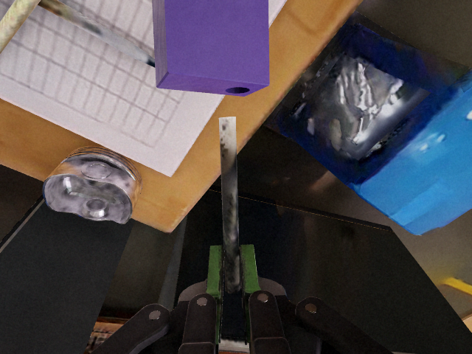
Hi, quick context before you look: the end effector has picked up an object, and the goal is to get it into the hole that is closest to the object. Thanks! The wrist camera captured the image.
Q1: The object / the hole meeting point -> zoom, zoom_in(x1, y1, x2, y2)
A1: zoom_in(150, 80, 270, 200)
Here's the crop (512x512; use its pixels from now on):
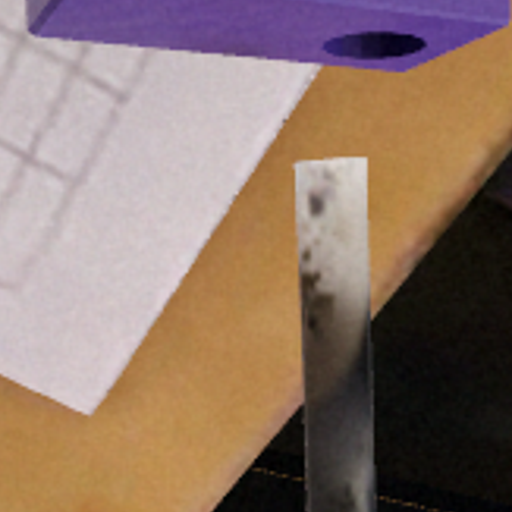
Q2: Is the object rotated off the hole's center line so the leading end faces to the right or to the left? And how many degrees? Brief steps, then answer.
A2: Leading end at [330, 159]
30 mm back along its center line: [338, 397]
If it were straight, that would be at [336, 399]
The difference has a component of 1.4 px to the right
At about 7.82 px/mm, that's 1.4 / 7.82 = 0.2 mm
Its back end leans asin(0.2 / 30) = 0° that way
So: 0°
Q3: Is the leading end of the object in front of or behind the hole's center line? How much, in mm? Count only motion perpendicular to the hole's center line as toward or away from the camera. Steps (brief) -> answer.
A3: Leading end at [330, 159], hole at [374, 46]
Gap along the axis ≈ 13.2 mm
Pushed straight in, it lands at [327, 51]
Its miss has a component of 3.8 px away from the viewer
Scale that way ≈ 2.08 px/mm
Offset = 3.8 / 2.08 = 1.8 mm
So: Behind, 1.8 mm
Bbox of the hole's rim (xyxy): [322, 32, 426, 58]
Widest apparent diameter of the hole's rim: 104 px
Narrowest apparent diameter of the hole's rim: 27 px
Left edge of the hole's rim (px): [321, 47]
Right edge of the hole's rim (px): [427, 45]
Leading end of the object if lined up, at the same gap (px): [376, 155]
